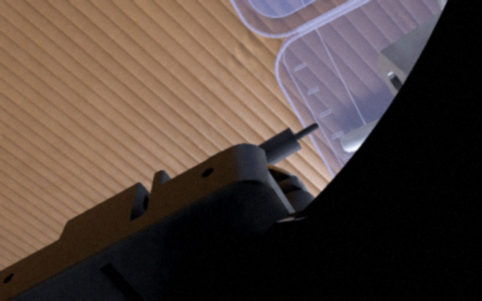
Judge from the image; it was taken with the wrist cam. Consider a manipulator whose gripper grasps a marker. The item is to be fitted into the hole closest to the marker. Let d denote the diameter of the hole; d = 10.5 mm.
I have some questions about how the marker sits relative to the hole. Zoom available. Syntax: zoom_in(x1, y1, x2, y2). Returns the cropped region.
zoom_in(190, 30, 410, 250)
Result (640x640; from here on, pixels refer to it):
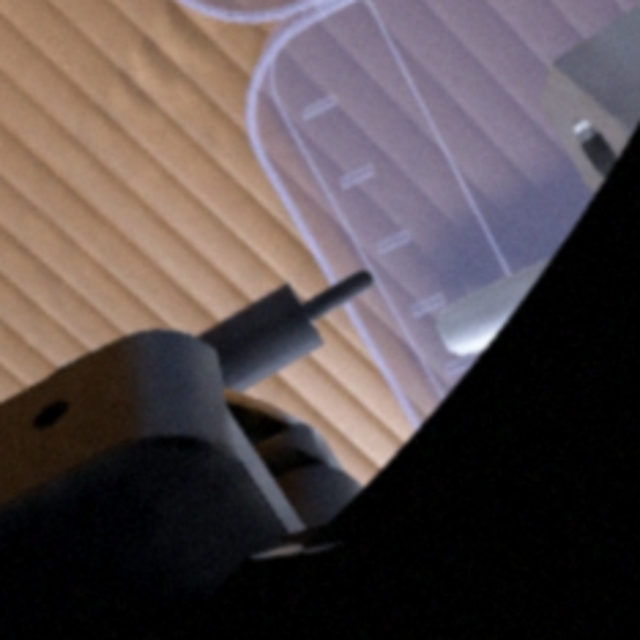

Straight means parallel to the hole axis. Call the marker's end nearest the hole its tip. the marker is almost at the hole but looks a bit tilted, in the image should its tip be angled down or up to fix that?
its tip should be angled up.

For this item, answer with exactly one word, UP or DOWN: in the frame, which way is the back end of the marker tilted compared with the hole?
UP

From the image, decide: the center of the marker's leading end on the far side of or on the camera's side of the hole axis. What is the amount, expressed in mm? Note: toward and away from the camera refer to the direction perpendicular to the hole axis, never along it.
0.2 mm to the far side

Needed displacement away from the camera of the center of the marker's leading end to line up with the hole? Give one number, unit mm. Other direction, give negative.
-0.2

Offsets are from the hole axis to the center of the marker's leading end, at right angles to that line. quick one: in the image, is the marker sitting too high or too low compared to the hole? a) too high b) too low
a

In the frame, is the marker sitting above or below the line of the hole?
Above
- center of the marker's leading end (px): [372, 274]
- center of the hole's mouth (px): [600, 154]
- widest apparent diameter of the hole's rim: 84 px
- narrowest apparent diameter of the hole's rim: 25 px
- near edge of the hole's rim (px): [611, 147]
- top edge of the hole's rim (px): [576, 119]
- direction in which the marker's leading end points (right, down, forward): [0.85, -0.51, -0.12]
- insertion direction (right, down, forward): [0.84, -0.55, -0.02]
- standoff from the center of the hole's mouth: 31.8 mm
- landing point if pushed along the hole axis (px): [586, 134]
